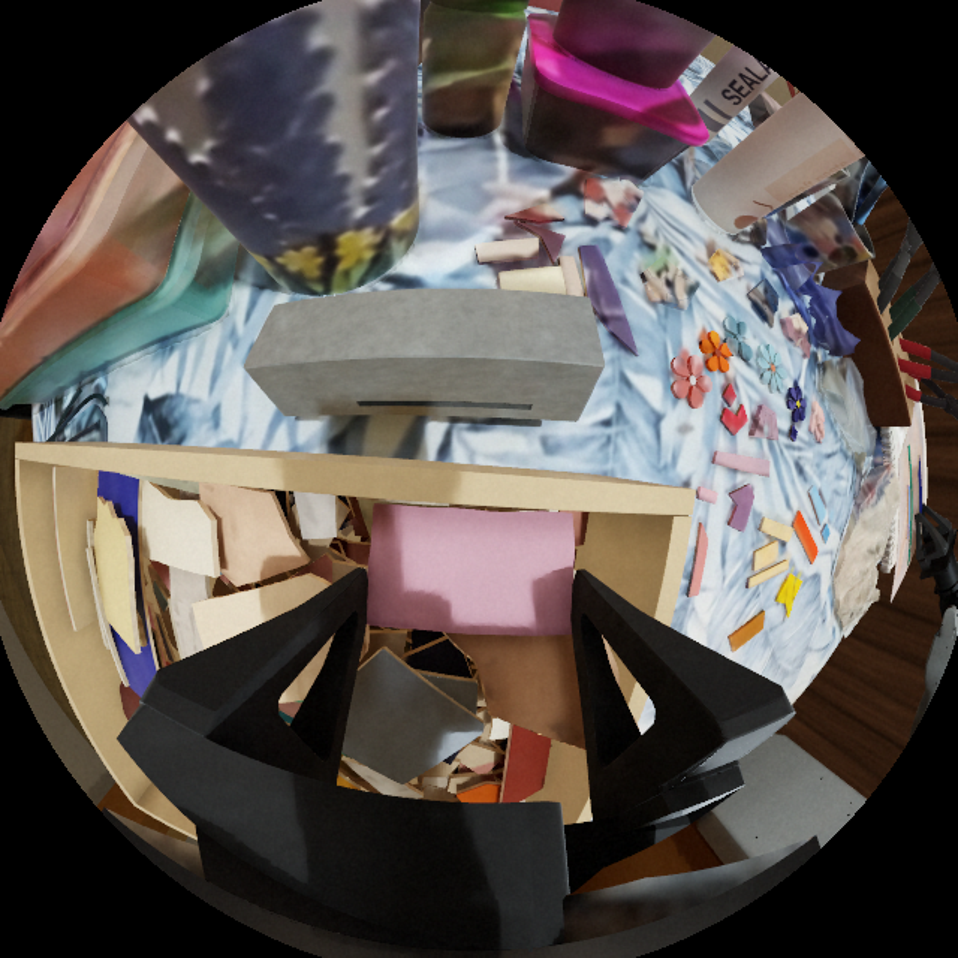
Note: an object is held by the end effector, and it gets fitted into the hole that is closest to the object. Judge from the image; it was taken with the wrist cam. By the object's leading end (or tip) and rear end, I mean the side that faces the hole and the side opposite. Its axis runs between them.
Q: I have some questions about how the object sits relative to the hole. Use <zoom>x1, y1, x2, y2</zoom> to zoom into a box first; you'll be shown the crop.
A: <zoom>290, 250, 720, 680</zoom>
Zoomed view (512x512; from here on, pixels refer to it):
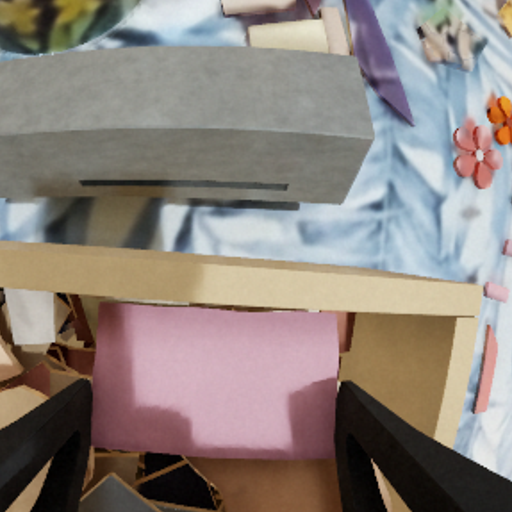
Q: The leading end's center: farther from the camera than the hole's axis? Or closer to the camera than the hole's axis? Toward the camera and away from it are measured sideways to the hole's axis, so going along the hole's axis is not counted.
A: Closer
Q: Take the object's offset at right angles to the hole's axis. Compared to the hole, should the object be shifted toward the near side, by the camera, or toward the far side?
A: Toward the far side, 2.6 mm.
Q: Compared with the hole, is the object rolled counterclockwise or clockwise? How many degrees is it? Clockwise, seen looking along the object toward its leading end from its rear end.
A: Clockwise, 1 deg
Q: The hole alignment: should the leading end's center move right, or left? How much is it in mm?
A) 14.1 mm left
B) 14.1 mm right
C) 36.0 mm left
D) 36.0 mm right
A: A
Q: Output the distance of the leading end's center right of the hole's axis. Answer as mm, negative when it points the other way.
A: 14.1
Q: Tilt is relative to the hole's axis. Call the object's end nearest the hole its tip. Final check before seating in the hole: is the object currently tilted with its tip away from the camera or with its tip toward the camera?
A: It is tilted with its tip 9° toward the camera.
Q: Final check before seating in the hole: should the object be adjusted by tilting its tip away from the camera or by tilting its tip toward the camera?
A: It should be adjusted by tilting its tip 9° away from the camera.
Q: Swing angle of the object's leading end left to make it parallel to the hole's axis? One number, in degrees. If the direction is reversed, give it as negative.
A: -1
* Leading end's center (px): (217, 308)
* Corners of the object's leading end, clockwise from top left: (99, 301), (336, 311), (333, 312), (102, 303)
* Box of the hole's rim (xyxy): [78, 180, 288, 190]
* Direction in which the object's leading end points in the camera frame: [0.04, -0.98, 0.20]
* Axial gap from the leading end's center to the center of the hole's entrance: 42.2 mm
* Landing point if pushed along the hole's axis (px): (223, 182)
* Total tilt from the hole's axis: 9 deg
